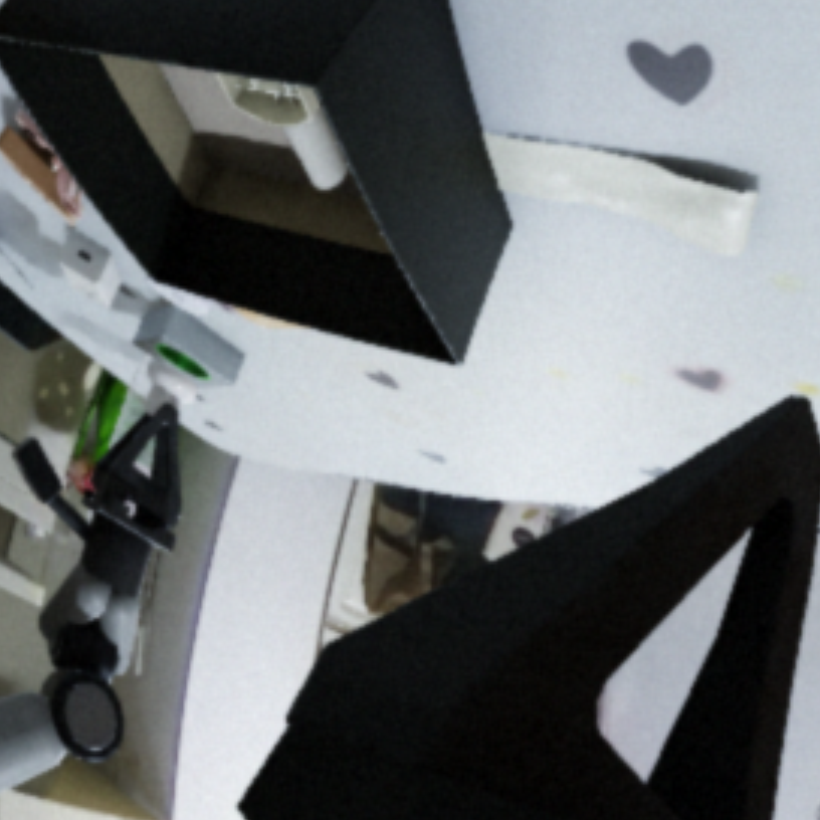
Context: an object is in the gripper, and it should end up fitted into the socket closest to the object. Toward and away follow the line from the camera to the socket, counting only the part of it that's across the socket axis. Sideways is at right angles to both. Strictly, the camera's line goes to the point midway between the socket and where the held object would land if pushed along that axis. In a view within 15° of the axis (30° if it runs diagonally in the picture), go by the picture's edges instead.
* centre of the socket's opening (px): (182, 362)
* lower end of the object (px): (173, 375)
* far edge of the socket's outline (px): (180, 368)
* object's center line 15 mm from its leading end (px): (167, 393)
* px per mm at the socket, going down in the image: 1.1
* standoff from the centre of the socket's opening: 13.6 mm
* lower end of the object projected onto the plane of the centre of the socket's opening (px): (179, 360)
